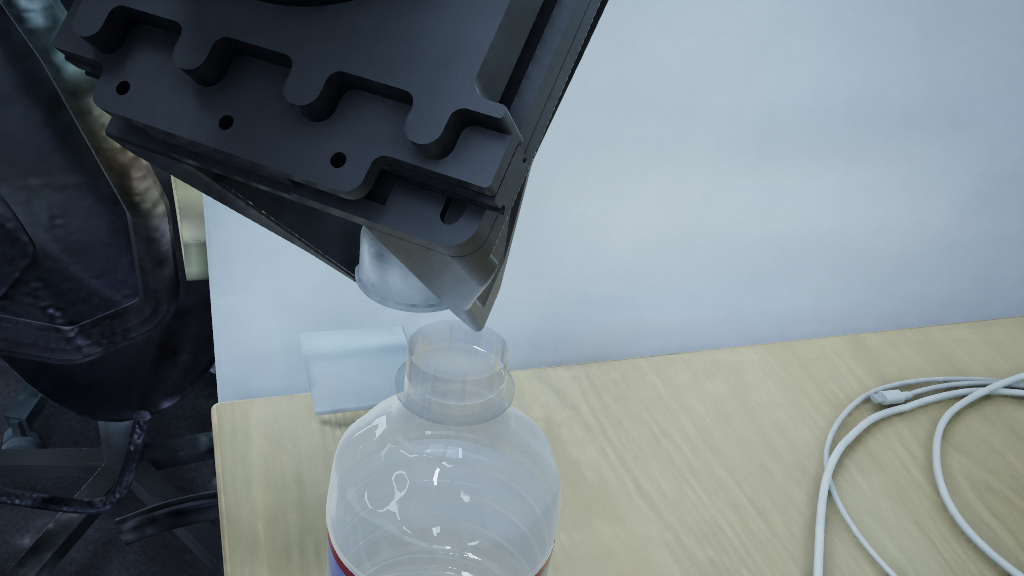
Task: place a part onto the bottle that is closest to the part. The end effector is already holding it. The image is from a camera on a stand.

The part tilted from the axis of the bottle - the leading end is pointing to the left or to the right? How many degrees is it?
0 degrees
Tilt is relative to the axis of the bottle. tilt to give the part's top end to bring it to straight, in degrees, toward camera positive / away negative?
-2°
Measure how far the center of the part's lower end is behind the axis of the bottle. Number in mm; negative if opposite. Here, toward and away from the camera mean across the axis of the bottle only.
-5.0
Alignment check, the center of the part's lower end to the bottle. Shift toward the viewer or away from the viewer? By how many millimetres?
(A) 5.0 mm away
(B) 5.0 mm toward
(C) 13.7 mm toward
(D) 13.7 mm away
A
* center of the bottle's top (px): (458,347)
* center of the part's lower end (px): (418,276)
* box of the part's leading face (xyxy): [355, 242, 481, 313]
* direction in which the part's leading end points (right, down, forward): [-0.09, 0.82, 0.57]
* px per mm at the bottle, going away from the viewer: 2.4
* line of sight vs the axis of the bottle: 54 degrees
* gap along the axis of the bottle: 23.1 mm
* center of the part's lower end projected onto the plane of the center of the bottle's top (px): (413,356)
